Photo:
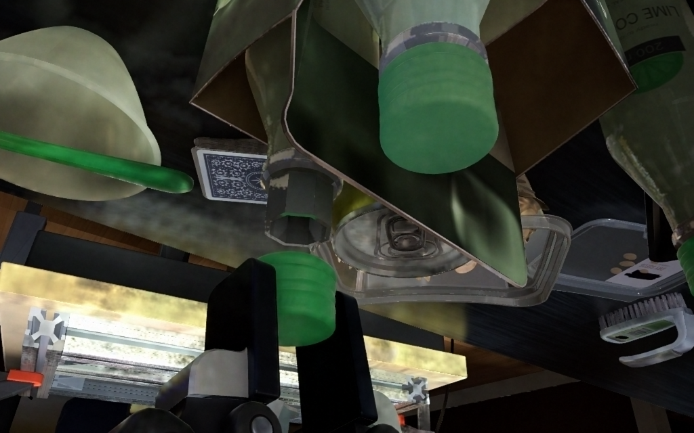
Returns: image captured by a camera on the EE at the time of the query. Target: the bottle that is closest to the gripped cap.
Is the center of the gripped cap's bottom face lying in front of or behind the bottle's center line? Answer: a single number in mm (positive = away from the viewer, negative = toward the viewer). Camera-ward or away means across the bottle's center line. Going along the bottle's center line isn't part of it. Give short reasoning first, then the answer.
Leading end at (291, 271), bottle at (297, 230)
Gap along the axis ≈ 12.1 mm
Pushed straight on, it lands at (294, 234)
Its miss has a component of 3.9 px away from the viewer
Scale that way ≈ 1.68 px/mm
Offset = 3.9 / 1.68 = 2.3 mm
Answer: +2.3
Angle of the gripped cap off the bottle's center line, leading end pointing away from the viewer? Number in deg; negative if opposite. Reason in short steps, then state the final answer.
If it were straight, the gripped cap would be seen about 65° from end-on
It's seen about 62° from end-on
Its tail end leans 65 - 62 = 3° toward the viewer, so its leading end points away from the viewer
Answer: +3
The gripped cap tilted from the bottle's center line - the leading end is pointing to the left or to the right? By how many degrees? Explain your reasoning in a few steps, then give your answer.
Leading end at (291, 271)
10 mm back along its center line: (289, 303)
If it were straight, that would be at (288, 304)
The difference has a component of 1.2 px to the right
At about 3.67 px/mm, that's 1.2 / 3.67 = 0.3 mm
Its tail end leans asin(0.3 / 10) = 2° that way, so its leading end points to the left
Answer: left, 2°
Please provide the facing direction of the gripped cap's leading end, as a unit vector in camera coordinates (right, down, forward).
[-0.01, -0.83, 0.56]
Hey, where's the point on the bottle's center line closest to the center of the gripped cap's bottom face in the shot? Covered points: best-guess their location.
(294, 267)
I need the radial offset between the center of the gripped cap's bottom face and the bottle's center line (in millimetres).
2.5 mm
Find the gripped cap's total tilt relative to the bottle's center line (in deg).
3°
